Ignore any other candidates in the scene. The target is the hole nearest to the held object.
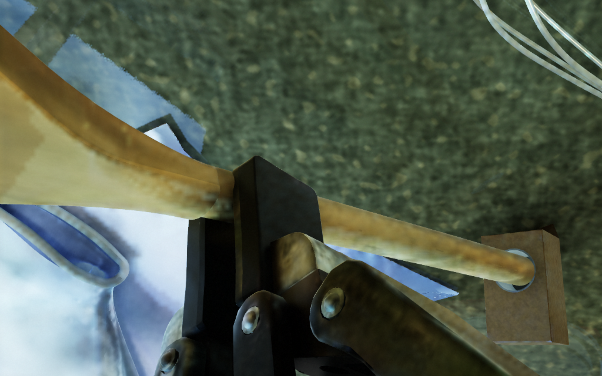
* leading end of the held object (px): (521, 271)
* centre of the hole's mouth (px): (513, 270)
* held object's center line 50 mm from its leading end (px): (470, 256)
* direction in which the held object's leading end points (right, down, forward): [0.64, 0.21, 0.74]
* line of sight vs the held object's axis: 22°
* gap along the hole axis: 11.2 mm
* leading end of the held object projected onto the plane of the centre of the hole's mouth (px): (529, 274)
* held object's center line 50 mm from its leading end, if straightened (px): (474, 253)
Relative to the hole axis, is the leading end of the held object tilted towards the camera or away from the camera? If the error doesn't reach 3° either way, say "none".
none
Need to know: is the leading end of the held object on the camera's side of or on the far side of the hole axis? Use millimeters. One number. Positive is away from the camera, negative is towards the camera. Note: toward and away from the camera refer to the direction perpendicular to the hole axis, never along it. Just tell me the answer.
-7.6
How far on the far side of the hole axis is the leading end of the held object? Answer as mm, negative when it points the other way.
-7.6
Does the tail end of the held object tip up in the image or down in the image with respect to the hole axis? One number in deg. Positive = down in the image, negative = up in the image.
2
